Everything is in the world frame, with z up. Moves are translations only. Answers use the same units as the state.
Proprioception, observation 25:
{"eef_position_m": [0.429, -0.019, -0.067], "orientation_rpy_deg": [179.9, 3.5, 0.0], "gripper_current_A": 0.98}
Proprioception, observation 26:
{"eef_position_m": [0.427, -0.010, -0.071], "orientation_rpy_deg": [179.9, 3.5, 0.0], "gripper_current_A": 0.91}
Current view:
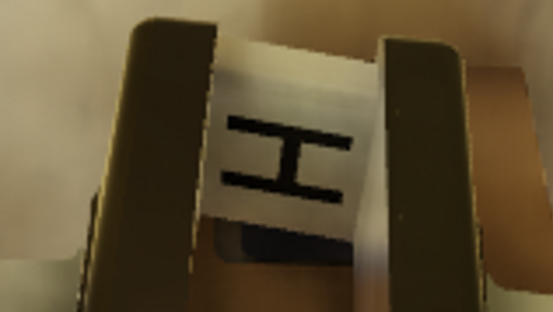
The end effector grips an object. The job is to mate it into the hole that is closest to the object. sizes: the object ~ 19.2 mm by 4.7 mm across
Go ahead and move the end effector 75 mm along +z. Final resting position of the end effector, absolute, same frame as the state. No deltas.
[0.427, -0.010, 0.004]
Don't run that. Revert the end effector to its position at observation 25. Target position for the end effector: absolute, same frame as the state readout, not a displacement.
[0.429, -0.019, -0.067]
